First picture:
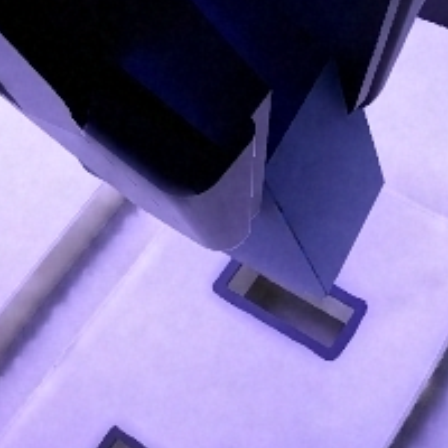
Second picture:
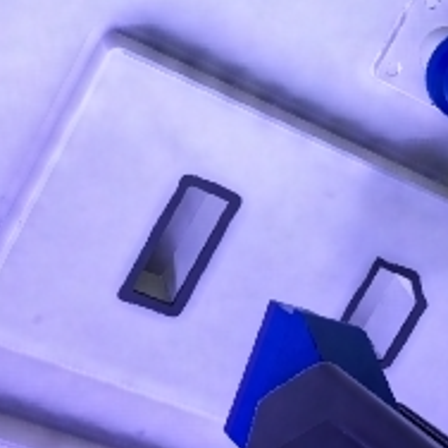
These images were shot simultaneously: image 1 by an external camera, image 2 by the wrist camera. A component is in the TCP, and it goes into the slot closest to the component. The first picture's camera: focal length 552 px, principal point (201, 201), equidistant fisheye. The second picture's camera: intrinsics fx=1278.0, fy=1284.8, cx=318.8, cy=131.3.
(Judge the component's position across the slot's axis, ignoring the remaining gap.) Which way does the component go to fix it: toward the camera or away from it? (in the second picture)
Toward the camera, 4 mm.

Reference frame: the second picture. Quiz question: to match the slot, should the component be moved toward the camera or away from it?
Toward it

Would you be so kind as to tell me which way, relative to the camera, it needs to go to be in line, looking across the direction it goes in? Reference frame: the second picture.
Toward the camera

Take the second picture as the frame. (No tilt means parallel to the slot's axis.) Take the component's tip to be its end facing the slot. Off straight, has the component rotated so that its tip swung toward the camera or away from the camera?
Away from the camera

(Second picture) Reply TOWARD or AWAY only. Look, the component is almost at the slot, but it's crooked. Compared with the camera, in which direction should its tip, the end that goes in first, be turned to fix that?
TOWARD

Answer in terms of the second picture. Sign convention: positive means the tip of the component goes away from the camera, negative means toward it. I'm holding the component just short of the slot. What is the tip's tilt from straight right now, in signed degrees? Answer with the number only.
5.6

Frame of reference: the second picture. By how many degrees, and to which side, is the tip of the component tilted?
12.0° to the left

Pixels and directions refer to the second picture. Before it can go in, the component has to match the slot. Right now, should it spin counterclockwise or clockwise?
clockwise

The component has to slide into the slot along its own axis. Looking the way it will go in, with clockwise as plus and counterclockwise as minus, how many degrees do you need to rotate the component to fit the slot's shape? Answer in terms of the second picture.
+4.7°

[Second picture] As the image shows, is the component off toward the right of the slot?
Yes
